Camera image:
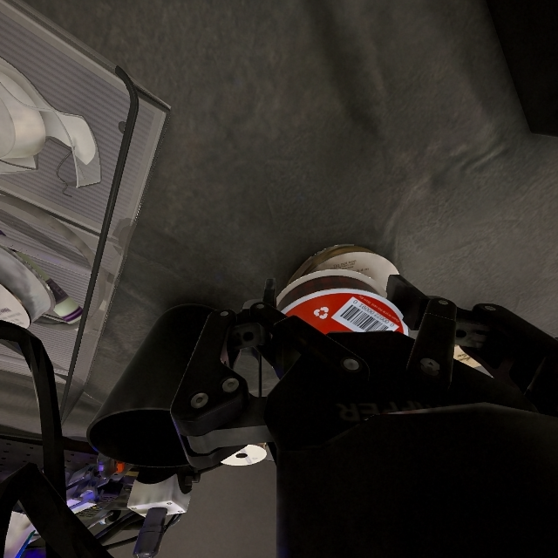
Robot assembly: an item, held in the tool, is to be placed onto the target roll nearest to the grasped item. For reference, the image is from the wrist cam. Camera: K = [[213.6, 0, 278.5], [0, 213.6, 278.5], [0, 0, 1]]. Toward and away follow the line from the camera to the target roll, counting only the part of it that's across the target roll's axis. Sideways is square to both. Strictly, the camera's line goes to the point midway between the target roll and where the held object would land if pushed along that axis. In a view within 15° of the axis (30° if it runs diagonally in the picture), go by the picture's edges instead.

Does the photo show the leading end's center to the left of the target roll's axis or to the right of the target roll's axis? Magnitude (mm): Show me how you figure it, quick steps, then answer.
Leading end at x=328, y=324, target roll at x=331, y=305
Gap along the axis ≈ 24.0 mm
Pushed straight on, it lands at x=321, y=305
Its miss has a component of 8.9 px to the left
Scale that way ≈ 1.11 px/mm
Offset = 8.9 / 1.11 = 8.0 mm
=> Left, 8.0 mm
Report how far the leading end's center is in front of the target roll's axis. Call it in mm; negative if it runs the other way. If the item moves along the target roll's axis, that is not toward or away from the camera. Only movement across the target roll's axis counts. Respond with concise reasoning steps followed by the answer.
Leading end at x=328, y=324, target roll at x=331, y=305
Gap along the axis ≈ 24.0 mm
Pushed straight on, it lands at x=321, y=305
Its miss has a component of 3.6 px toward the viewer
Scale that way ≈ 0.83 px/mm
Offset = 3.6 / 0.83 = 4.3 mm
=> 4.3
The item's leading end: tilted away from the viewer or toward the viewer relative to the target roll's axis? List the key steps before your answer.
Leading end at x=328, y=324
10 mm back along its center line: x=331, y=332
If it were straight, that would be at x=332, y=333
The difference has a component of 0.8 px toward the viewer
At about 0.89 px/mm, that's 0.8 / 0.89 = 0.9 mm
Its back end leans asin(0.9 / 10) = 5° that way, so its leading end points away from the viewer
=> Away
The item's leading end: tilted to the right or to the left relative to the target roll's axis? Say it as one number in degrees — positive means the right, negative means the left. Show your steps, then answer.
Leading end at x=328, y=324
10 mm back along its center line: x=331, y=332
If it were straight, that would be at x=332, y=333
The difference has a component of 0.8 px to the left
At about 1.3 px/mm, that's 0.8 / 1.3 = 0.6 mm
Its back end leans asin(0.6 / 10) = 3° that way, so its leading end points to the right
=> 3
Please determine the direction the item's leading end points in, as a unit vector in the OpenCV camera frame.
[0.02, -0.47, 0.88]
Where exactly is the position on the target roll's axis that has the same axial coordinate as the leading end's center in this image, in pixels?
x=339, y=324
